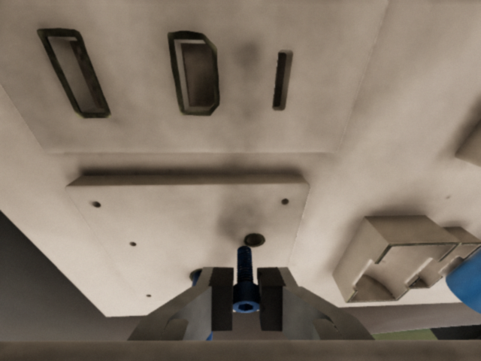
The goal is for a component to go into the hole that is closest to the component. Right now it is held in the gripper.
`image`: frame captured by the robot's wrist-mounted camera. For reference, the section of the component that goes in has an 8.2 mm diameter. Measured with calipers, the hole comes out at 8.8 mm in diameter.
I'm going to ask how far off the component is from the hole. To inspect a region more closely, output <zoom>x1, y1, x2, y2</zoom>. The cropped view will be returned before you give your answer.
<zoom>180, 200, 280, 300</zoom>
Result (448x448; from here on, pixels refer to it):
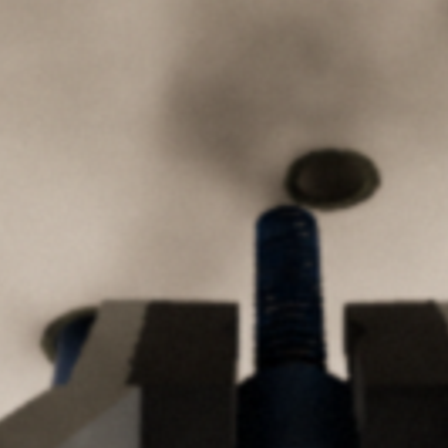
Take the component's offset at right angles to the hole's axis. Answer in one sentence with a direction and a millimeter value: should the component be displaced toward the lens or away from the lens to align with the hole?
It should be displaced 4 mm toward the lens.
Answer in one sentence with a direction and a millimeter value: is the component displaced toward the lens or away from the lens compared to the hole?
It is displaced 4 mm away from the lens.
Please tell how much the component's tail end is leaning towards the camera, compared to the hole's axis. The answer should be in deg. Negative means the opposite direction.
-1.2
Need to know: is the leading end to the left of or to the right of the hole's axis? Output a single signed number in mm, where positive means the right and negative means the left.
-6
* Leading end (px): (286, 224)
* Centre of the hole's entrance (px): (331, 181)
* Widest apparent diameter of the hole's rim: 69 px
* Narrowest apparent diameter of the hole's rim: 44 px
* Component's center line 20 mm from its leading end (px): (292, 392)
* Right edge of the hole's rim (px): (366, 177)
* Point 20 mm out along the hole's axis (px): (351, 336)
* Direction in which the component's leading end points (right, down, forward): [-0.01, -0.56, 0.83]
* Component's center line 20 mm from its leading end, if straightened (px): (297, 390)
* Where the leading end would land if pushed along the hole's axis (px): (285, 203)
